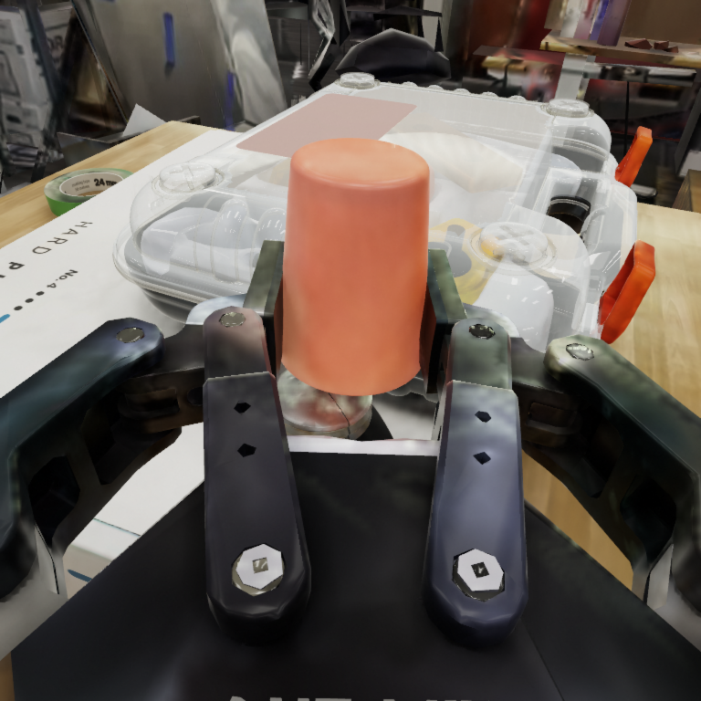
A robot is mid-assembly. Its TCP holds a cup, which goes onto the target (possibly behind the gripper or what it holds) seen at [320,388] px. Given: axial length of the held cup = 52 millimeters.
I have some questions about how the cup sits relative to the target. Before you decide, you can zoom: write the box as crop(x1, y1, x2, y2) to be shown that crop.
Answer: crop(170, 30, 600, 460)
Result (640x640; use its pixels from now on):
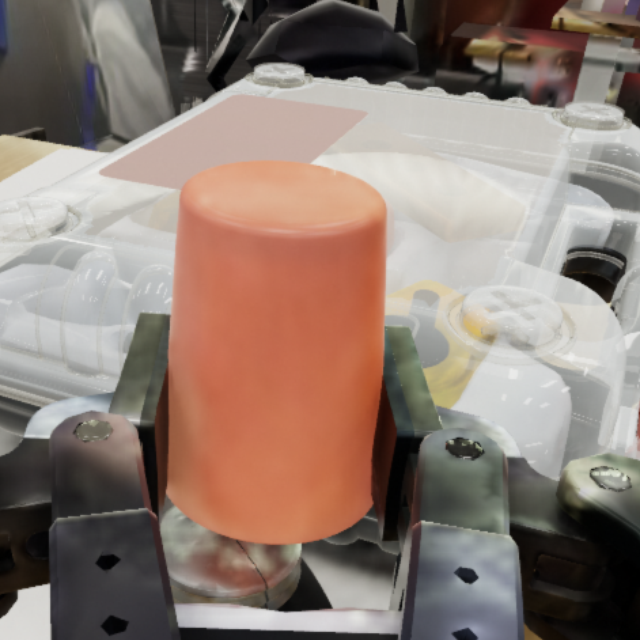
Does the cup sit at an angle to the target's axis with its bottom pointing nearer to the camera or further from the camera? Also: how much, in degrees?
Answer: 1 deg nearer
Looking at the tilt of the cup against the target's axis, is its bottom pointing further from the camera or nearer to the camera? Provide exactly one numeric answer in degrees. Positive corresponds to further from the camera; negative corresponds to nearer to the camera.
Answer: -1
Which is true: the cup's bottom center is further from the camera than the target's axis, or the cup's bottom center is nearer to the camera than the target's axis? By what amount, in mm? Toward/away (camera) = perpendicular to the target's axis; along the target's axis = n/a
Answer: 0 mm
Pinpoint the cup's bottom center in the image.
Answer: [269, 472]
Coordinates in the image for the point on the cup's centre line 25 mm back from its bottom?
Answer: [275, 354]
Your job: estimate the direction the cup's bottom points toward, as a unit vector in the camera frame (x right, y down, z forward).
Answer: [-0.04, 0.78, 0.62]
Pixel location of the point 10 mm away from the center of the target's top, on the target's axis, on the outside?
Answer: [224, 495]
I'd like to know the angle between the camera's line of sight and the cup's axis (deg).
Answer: 52
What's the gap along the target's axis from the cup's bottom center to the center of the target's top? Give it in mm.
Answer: 16 mm
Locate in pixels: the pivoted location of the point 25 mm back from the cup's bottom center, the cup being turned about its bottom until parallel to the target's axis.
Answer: [274, 355]
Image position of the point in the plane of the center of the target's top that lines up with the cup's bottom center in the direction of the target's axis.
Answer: [266, 533]
